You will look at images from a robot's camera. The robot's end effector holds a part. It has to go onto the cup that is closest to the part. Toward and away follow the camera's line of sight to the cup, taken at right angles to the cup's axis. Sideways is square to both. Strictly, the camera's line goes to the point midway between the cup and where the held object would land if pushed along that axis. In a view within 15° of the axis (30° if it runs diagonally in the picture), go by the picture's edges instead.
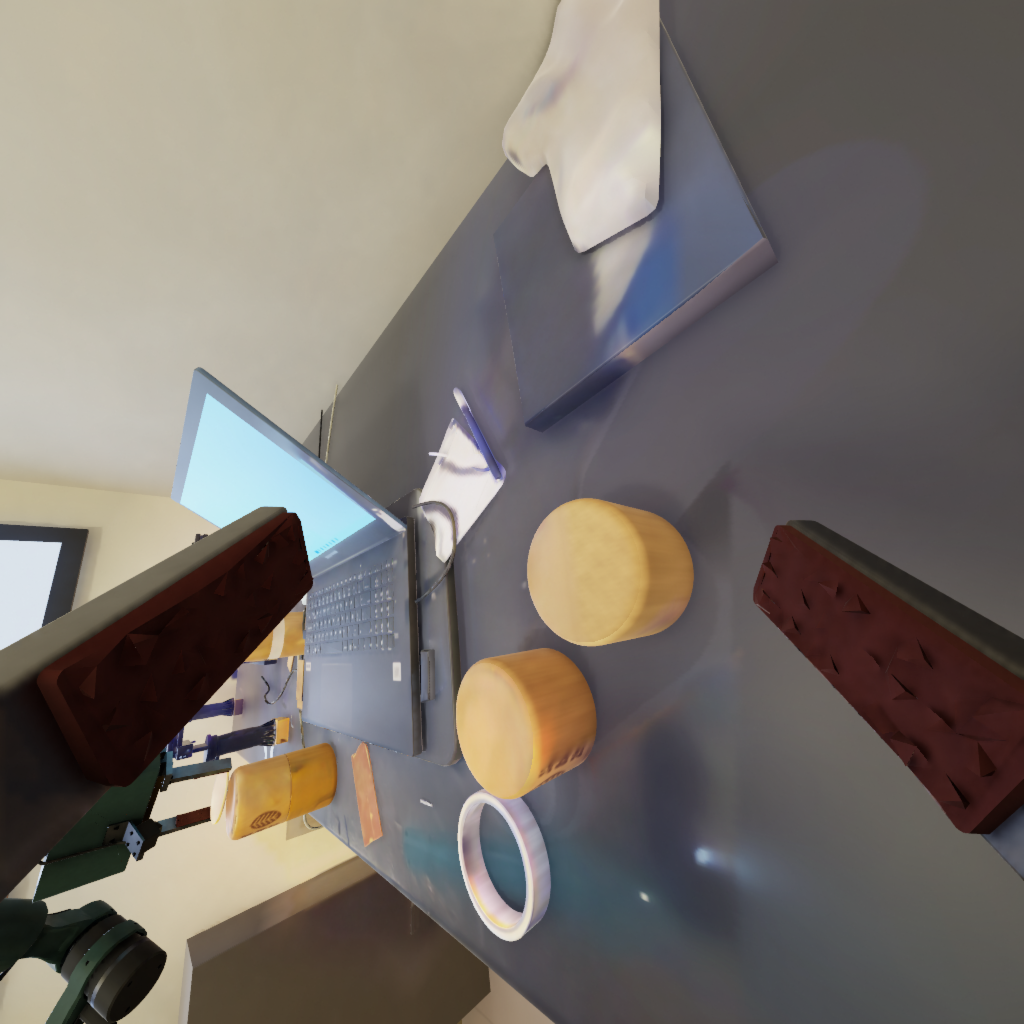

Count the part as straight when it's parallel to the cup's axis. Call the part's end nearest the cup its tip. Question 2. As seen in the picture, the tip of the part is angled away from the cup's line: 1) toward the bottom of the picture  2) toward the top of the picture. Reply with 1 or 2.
1
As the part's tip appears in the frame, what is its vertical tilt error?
Tip tilted down
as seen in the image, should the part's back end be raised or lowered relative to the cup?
it should be lowered.
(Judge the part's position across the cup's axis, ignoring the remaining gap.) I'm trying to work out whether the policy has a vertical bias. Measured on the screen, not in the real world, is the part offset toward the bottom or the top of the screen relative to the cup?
Top
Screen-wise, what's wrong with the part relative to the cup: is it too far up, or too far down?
It's too far up on the screen.
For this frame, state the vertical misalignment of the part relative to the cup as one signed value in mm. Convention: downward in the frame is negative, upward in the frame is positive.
+18.9 mm
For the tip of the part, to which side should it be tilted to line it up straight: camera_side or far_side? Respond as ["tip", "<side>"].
["tip", "camera_side"]
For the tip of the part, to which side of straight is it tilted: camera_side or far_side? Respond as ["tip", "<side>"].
["tip", "far_side"]
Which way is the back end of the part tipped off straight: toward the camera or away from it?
The back end is tipped toward the camera.
